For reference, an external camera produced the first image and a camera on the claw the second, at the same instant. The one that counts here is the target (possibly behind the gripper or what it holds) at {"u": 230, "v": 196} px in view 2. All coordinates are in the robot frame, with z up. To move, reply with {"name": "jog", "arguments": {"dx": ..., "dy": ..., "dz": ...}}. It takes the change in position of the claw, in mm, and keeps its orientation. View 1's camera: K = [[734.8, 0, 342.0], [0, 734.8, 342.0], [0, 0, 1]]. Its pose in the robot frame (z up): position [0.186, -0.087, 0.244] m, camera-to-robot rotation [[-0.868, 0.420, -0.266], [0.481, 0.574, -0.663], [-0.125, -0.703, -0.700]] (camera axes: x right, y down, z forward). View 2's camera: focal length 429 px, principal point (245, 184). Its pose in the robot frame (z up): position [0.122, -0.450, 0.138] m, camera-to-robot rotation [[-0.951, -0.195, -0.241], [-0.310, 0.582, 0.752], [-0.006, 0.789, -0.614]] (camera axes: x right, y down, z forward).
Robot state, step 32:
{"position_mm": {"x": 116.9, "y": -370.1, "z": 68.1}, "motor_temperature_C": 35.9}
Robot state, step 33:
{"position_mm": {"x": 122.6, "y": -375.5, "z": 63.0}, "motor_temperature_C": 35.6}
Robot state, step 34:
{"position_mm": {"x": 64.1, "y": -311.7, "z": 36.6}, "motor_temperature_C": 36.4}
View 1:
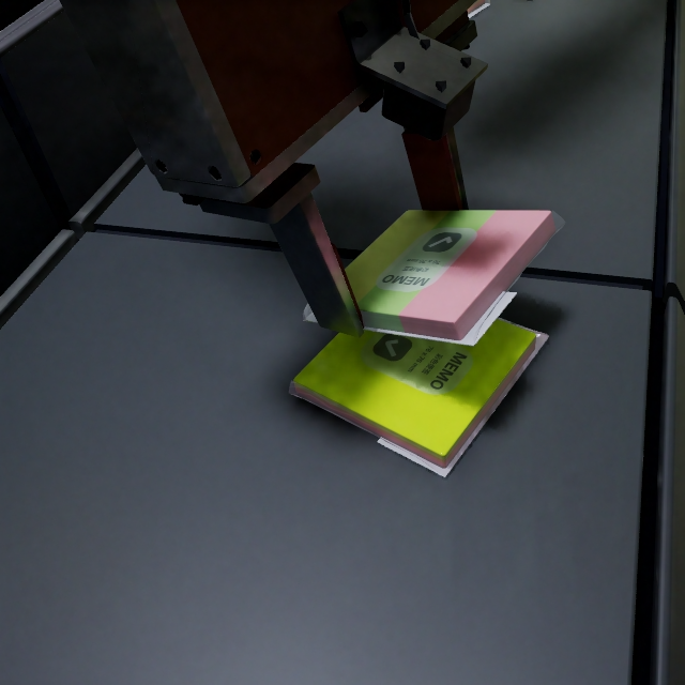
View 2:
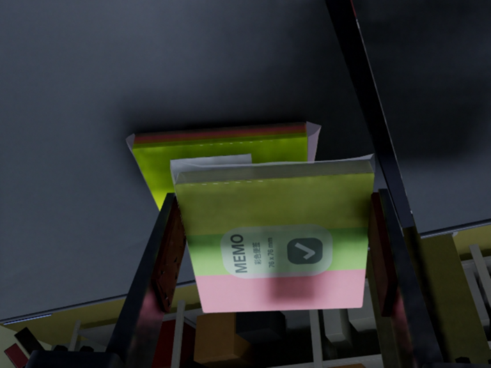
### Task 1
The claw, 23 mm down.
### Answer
{"name": "jog", "arguments": {"dx": 0.0, "dy": 0.0, "dz": -23.0}}

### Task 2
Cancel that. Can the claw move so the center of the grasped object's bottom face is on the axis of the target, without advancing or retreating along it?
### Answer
{"name": "jog", "arguments": {"dx": 18.7, "dy": 11.9, "dz": 0.0}}

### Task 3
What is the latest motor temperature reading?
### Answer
36.4 C

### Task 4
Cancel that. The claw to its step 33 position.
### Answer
{"name": "jog", "arguments": {"dx": 58.5, "dy": -63.8, "dz": 26.4}}
